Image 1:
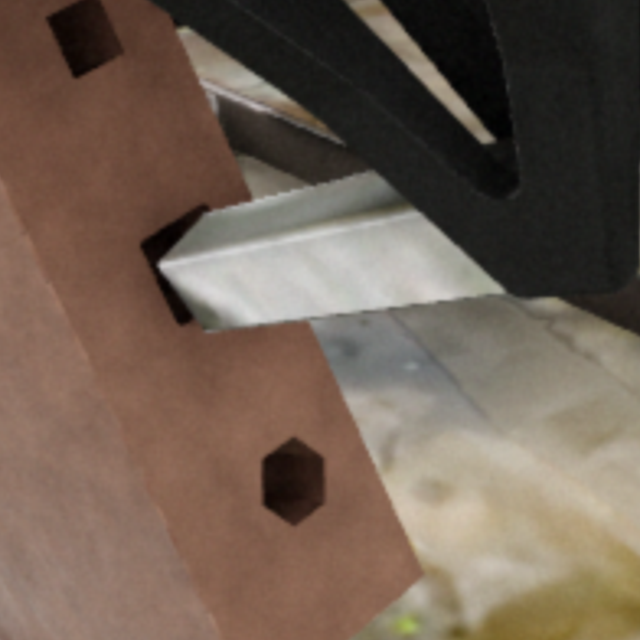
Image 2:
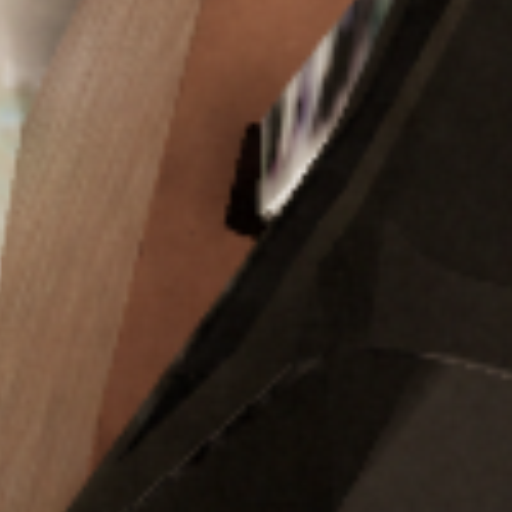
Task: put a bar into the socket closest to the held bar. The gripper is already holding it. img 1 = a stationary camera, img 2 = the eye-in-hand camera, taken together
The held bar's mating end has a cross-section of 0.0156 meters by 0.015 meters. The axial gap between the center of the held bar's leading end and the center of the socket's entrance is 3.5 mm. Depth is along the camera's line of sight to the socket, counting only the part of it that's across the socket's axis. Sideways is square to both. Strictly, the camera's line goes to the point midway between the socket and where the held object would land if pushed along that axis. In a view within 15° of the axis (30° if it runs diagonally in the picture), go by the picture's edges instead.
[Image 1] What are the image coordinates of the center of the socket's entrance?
[192, 264]
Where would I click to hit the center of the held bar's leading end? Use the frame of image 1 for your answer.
[203, 273]
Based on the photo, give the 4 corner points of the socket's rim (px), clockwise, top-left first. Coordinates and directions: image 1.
[138, 242], [205, 201], [244, 285], [179, 329]
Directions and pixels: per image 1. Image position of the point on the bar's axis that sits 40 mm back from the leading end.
[392, 239]
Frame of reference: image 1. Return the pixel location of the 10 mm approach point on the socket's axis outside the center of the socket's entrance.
[230, 260]
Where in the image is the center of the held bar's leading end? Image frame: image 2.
[312, 178]
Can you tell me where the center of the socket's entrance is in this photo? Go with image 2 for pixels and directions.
[290, 194]
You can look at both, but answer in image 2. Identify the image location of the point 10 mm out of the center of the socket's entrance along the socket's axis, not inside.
[323, 163]
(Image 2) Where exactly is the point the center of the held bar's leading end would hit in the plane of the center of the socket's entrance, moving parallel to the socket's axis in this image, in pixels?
[300, 188]
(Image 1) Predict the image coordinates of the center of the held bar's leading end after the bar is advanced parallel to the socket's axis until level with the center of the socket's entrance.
[190, 274]
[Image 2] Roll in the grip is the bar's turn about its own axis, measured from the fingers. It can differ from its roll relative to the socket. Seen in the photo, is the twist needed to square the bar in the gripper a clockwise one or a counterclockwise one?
It's a clockwise twist.
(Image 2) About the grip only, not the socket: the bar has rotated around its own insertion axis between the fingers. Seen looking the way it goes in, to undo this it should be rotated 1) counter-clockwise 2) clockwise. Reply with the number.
2
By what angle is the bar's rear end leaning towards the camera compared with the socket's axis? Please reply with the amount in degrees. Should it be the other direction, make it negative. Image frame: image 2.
4
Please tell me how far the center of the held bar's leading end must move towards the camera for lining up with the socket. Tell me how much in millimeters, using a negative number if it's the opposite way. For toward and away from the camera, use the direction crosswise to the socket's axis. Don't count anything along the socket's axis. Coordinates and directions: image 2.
1.8
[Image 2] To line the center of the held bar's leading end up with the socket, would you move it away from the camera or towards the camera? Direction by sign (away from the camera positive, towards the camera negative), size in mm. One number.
-1.8
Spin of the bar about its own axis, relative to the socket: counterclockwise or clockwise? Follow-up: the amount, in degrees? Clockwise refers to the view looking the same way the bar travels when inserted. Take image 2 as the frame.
Counterclockwise, 11 degrees
